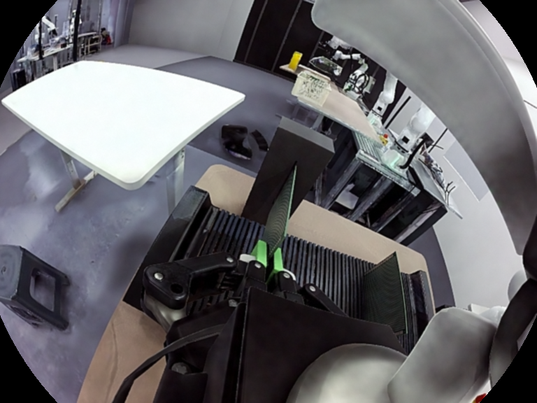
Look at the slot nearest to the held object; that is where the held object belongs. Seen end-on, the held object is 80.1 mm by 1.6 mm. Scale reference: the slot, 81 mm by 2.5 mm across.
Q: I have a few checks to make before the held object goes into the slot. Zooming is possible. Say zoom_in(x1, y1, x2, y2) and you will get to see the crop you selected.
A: zoom_in(220, 140, 390, 310)
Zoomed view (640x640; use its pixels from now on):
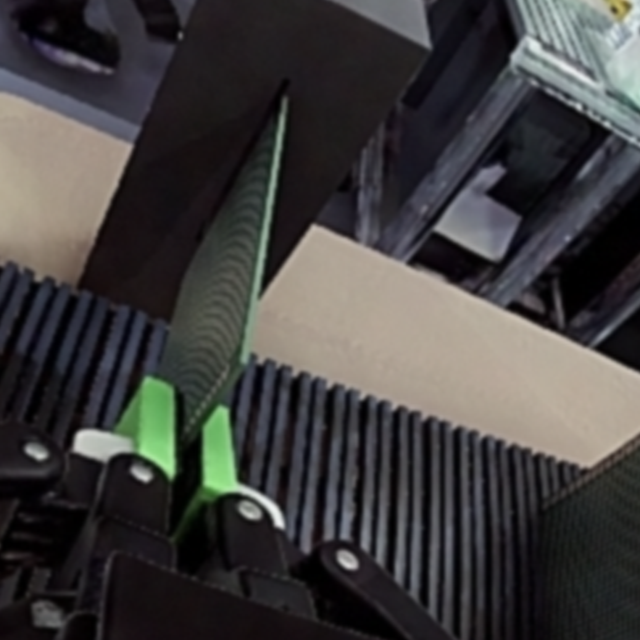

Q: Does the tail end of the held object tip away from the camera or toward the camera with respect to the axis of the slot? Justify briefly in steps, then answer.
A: If it were straight, the held object would be seen about 41° from end-on
It's seen about 31° from end-on
Its tail end leans 41 - 31 = 10° toward the camera, so its leading end points away from the camera
Final answer: Toward

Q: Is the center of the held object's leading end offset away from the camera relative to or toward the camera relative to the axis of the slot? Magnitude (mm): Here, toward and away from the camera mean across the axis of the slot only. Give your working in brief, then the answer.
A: Leading end at (232,192), slot at (238,167)
Gap along the axis ≈ 11.4 mm
Pushed straight in, it lands at (237,171)
Its miss has a component of 4.2 px away from the camera
Scale that way ≈ 2.23 px/mm
Offset = 4.2 / 2.23 = 1.9 mm
Final answer: Away, 1.9 mm

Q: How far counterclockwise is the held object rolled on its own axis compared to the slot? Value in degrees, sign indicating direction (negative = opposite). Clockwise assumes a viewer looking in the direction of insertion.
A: -1
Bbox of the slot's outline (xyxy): [194, 77, 291, 242]
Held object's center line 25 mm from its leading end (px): (222,233)
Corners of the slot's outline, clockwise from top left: (283,77), (291,81), (200,242), (194,239)
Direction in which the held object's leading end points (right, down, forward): [0.18, -0.55, 0.82]
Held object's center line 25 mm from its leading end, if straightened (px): (221,243)
